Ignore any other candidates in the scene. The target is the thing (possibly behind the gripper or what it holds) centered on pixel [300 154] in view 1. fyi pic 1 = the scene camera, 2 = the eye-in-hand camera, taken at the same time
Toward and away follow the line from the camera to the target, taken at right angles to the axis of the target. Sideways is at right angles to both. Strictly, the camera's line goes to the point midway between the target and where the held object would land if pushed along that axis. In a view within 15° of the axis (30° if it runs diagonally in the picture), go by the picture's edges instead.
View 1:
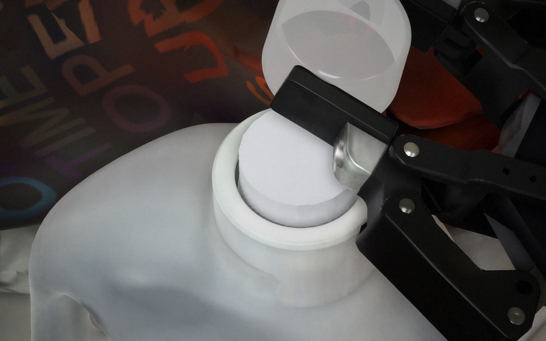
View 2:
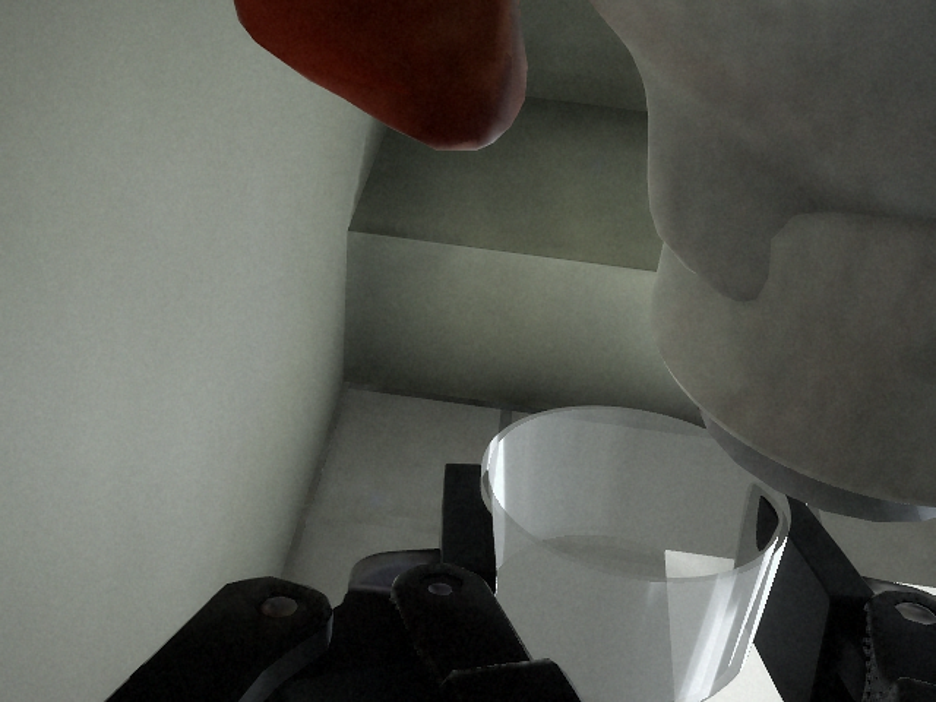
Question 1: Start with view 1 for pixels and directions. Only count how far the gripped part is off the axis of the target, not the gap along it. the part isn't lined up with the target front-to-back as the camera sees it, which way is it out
back, away from the camera
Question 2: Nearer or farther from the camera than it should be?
farther
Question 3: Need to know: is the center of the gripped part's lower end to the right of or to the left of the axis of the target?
right
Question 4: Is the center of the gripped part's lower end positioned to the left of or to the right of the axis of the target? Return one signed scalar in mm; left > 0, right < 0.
-9
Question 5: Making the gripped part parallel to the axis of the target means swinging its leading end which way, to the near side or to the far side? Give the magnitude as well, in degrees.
near side, 4.9 degrees
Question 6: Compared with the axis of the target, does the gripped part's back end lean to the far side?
no
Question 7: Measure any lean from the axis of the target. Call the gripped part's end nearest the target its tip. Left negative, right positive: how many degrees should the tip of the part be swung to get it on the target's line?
8.8°
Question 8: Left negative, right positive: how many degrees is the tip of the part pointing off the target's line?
-8.8°
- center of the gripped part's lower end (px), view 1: (330, 66)
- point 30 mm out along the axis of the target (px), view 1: (301, 100)
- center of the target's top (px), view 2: (837, 419)
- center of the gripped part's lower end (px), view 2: (633, 481)
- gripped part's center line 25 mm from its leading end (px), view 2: (610, 611)
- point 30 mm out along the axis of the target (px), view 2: (779, 562)
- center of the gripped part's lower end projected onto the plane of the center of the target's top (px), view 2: (655, 400)
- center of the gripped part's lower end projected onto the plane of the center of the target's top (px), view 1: (329, 95)
